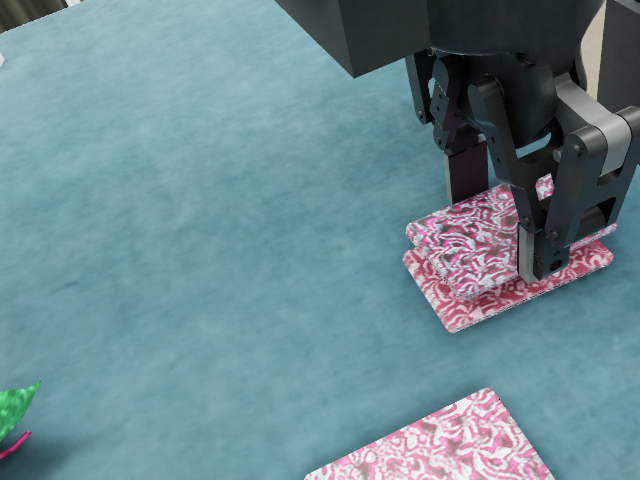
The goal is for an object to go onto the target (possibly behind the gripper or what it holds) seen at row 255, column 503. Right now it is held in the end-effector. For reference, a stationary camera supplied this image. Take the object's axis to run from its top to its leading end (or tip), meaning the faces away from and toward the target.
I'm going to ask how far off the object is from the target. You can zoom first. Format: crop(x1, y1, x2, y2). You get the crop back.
crop(280, 110, 640, 470)
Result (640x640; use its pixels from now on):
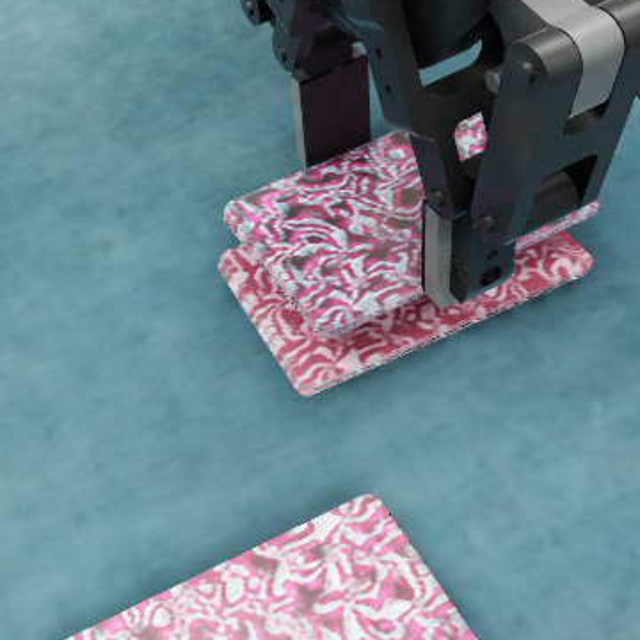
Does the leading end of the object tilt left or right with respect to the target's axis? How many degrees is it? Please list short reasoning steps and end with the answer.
Leading end at (402, 213)
10 mm back along its center line: (403, 188)
If it were straight, that would be at (401, 189)
The difference has a component of 1.7 px right
At about 3.66 px/mm, that's 1.7 / 3.66 = 0.5 mm
Its top leans asin(0.5 / 10) = 3° that way, so its leading end points left
So: 3° left
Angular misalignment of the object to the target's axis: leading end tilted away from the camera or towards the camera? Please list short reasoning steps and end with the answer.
If it were straight, the object would be seen about 44° from end-on
It's seen about 46° from end-on
Its top leans 46 - 44 = 2° away from the camera, so its leading end points towards the camera
So: towards
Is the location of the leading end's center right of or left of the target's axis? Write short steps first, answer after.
Leading end at (402, 213), target at (396, 258)
Gap along the axis ≈ 9.8 mm
Pushed straight on, it lands at (403, 236)
Its miss has a component of 7.0 px right
Scale that way ≈ 3.53 px/mm
Offset = 7.0 / 3.53 = 2.0 mm
So: right
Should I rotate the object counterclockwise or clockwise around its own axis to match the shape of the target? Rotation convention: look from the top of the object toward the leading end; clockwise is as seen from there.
clockwise
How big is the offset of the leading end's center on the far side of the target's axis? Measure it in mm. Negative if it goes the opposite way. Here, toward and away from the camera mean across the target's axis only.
+8.5
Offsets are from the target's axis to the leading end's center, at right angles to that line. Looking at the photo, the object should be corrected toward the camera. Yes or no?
Yes
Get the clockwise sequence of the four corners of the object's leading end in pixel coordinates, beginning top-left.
(219, 215), (469, 106), (601, 211), (323, 342)
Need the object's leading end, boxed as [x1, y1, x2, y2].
[219, 106, 601, 342]
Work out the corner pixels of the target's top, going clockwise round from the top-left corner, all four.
(215, 253), (476, 143), (600, 263), (304, 391)
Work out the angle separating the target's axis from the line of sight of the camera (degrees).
42
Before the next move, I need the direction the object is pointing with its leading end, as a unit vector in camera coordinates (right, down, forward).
[0.18, 0.70, 0.69]
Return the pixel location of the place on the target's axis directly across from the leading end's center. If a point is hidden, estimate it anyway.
(396, 235)
